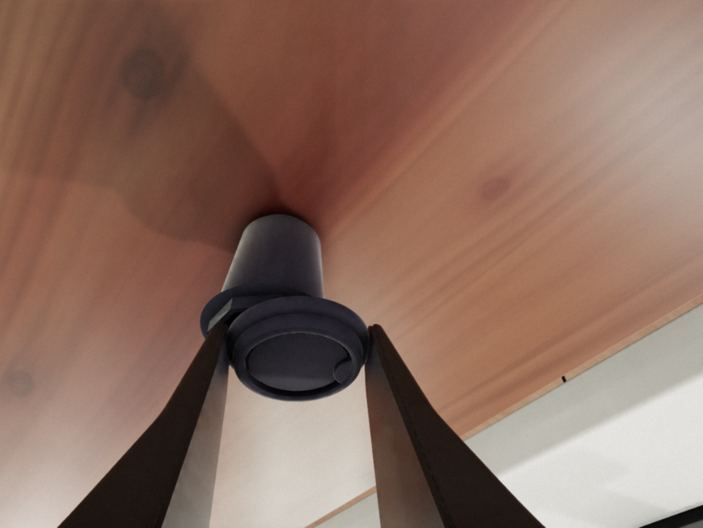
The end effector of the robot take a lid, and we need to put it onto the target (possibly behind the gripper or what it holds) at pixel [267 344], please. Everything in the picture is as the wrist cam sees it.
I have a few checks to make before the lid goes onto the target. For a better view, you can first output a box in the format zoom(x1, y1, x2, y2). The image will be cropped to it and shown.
zoom(80, 140, 420, 480)
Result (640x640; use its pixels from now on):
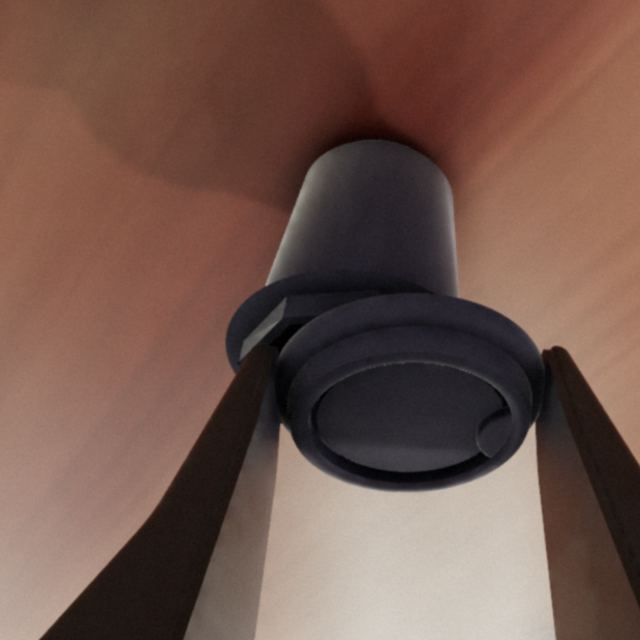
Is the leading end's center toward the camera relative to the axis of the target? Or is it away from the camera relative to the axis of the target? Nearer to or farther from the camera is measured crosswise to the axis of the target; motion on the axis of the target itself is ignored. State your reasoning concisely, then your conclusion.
Leading end at [411, 383], target at [352, 383]
Gap along the axis ≈ 1.7 mm
Pushed straight on, it lands at [412, 373]
Its miss has a component of 16.0 px toward the camera
Scale that way ≈ 4.57 px/mm
Offset = 16.0 / 4.57 = 3.5 mm
Final answer: Toward
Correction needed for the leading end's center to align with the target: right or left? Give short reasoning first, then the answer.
Leading end at [411, 383], target at [352, 383]
Gap along the axis ≈ 1.7 mm
Pushed straight on, it lands at [412, 373]
Its miss has a component of 57.7 px right
Scale that way ≈ 7.41 px/mm
Offset = 57.7 / 7.41 = 7.8 mm
Final answer: Left
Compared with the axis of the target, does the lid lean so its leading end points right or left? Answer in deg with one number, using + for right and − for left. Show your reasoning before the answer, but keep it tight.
Leading end at [411, 383]
10 mm back along its center line: [411, 446]
If it were straight, that would be at [405, 446]
The difference has a component of 5.9 px right
At about 7.91 px/mm, that's 5.9 / 7.91 = 0.7 mm
Its back end leans asin(0.7 / 10) = 4° that way, so its leading end points left
Final answer: -4
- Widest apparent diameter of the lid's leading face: 272 px
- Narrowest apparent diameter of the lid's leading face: 168 px
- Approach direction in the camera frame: [0.00, -0.69, 0.72]
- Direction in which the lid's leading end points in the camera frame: [-0.07, -0.69, 0.72]
